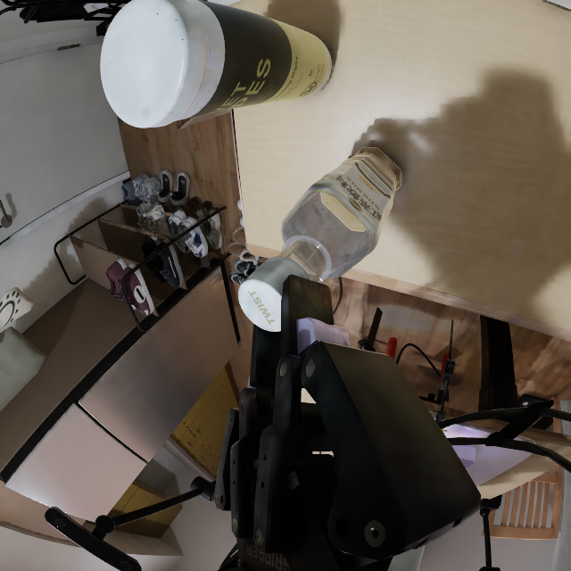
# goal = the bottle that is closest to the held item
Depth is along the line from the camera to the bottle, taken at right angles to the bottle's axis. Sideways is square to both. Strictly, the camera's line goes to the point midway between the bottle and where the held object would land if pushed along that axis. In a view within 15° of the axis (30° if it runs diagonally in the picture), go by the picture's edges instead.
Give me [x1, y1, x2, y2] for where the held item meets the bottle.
[240, 240, 340, 340]
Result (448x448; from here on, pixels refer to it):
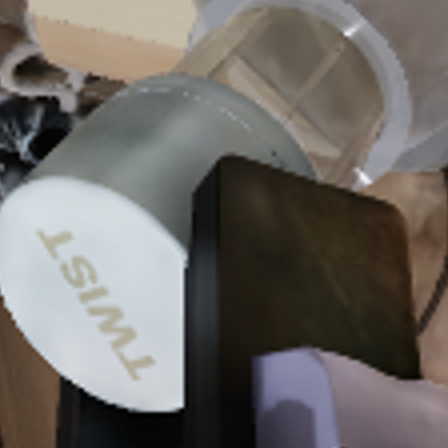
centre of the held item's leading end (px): [206, 199]
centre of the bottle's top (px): [225, 177]
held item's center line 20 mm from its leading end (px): [108, 296]
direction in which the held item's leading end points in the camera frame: [0.51, -0.50, 0.70]
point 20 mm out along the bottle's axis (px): [145, 280]
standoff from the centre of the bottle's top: 6 mm
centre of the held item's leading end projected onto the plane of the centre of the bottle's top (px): [230, 168]
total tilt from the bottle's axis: 5°
